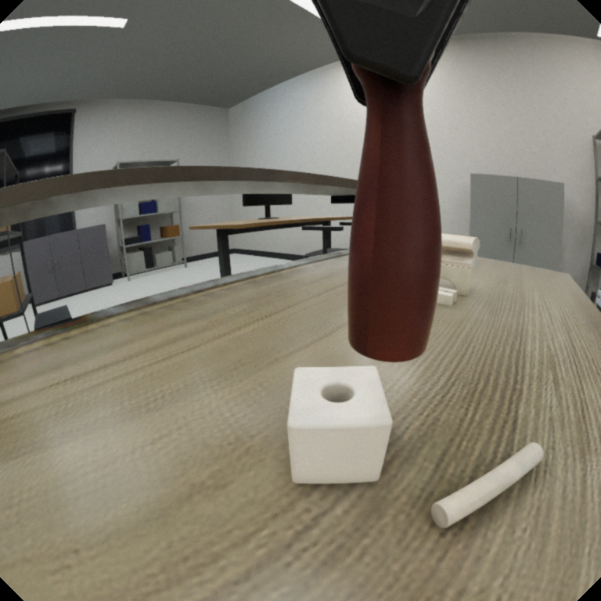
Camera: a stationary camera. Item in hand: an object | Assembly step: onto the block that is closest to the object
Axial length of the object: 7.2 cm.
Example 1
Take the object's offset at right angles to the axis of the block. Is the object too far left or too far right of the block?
right
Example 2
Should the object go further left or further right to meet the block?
left
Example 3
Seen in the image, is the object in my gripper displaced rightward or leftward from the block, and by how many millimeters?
Rightward, 11.6 mm
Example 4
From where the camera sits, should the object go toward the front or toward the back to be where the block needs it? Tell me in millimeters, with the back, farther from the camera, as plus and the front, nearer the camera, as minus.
+14.1 mm
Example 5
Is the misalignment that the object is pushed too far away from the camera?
No
